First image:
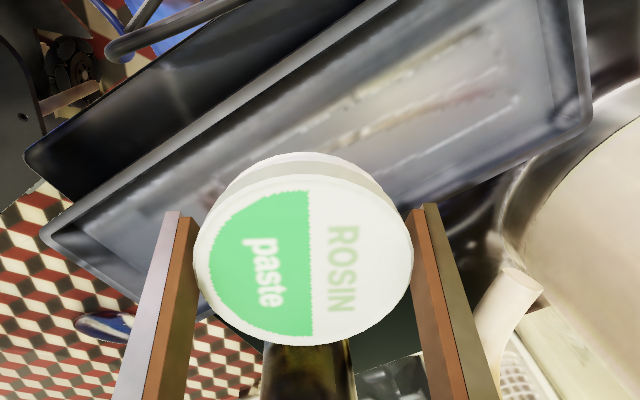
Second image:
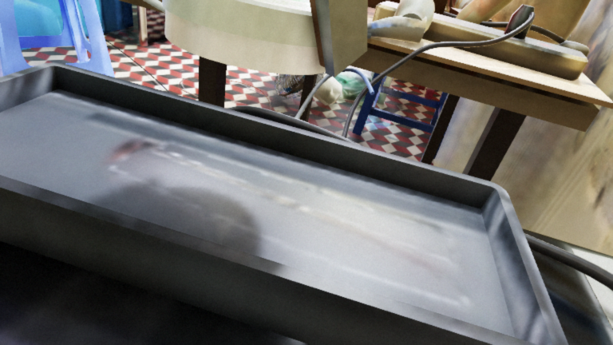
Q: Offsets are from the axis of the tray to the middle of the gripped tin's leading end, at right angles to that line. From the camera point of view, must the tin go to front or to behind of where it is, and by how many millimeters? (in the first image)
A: To behind, 7.2 mm
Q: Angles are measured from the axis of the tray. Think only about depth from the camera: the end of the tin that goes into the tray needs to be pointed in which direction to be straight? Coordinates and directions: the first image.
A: Toward the camera
